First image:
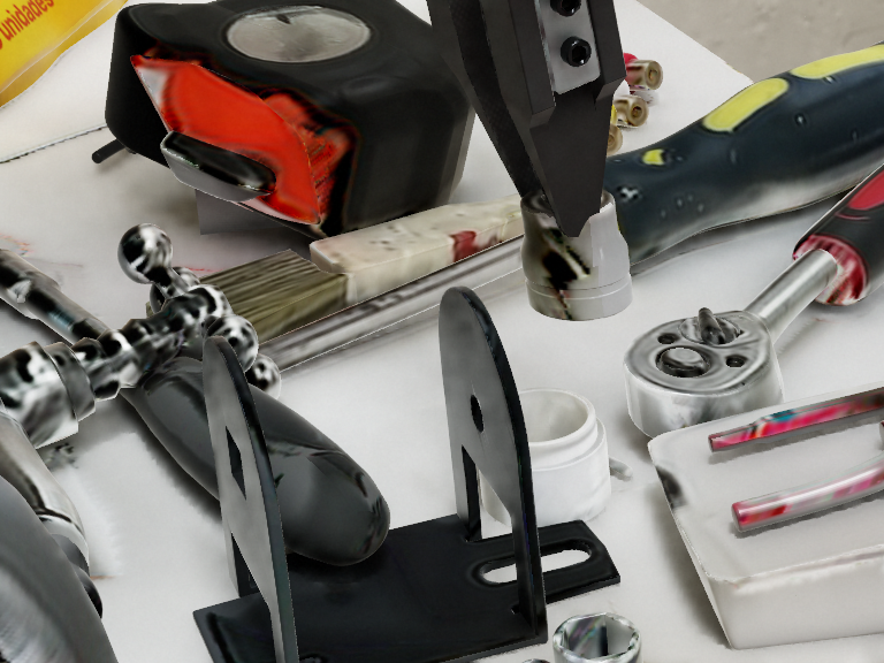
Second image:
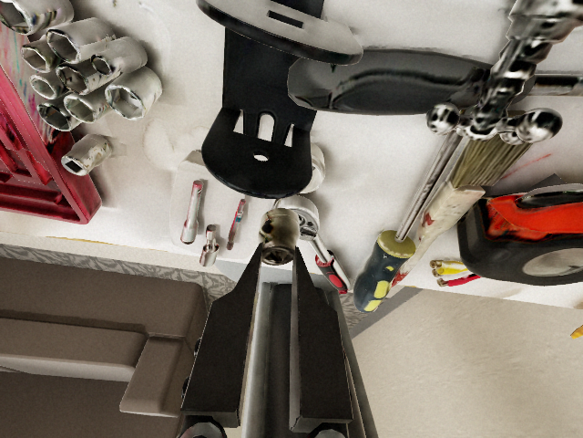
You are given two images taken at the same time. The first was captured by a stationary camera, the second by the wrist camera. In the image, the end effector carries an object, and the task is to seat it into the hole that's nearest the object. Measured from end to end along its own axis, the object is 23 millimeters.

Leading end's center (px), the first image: (580, 301)
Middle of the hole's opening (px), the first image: (537, 415)
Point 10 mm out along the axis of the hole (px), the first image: (534, 372)
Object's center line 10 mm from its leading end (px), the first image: (577, 255)
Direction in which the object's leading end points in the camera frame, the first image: [0.09, 0.88, 0.46]
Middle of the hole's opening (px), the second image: (302, 177)
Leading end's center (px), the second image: (279, 220)
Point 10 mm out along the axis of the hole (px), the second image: (302, 189)
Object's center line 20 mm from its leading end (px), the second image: (277, 253)
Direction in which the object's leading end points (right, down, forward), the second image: [0.02, -0.74, 0.67]
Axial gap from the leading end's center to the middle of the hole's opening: 29.1 mm
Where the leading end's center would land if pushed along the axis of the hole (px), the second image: (283, 183)
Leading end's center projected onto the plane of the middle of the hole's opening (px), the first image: (587, 429)
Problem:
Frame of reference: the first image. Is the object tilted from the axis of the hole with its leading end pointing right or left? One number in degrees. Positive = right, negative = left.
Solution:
1
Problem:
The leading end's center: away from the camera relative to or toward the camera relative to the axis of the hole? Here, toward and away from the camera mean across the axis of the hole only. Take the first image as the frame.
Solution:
Toward
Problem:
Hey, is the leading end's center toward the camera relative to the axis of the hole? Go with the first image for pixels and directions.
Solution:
Yes
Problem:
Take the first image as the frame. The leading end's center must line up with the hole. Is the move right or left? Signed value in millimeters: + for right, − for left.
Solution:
-10.0
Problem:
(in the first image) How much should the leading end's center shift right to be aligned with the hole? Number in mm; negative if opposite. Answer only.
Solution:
-10.0
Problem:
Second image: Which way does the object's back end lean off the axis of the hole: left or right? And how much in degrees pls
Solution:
Right, 1°
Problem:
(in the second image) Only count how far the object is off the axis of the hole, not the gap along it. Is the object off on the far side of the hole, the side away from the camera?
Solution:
Yes
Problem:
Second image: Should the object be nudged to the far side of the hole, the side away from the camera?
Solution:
No
